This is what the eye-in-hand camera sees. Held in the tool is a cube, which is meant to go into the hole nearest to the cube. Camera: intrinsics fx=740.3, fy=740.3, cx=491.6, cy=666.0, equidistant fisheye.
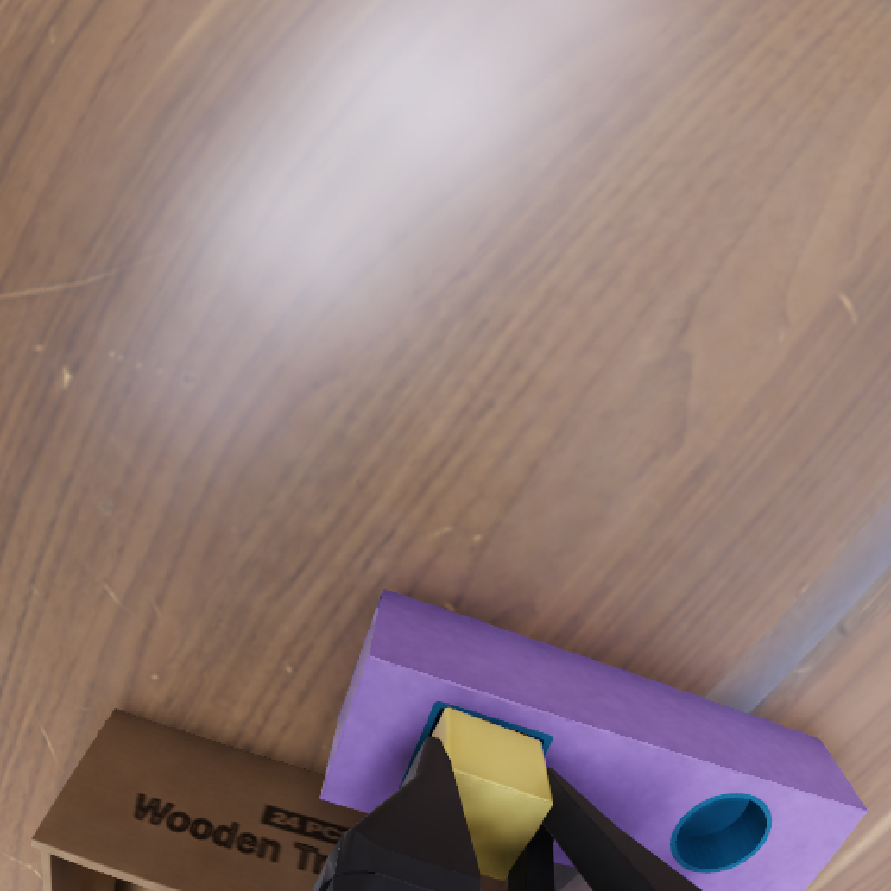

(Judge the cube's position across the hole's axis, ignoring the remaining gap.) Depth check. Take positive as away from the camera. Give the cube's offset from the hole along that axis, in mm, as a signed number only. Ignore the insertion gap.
-4
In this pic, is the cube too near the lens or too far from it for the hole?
Too near
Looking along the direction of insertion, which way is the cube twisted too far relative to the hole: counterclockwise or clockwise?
clockwise
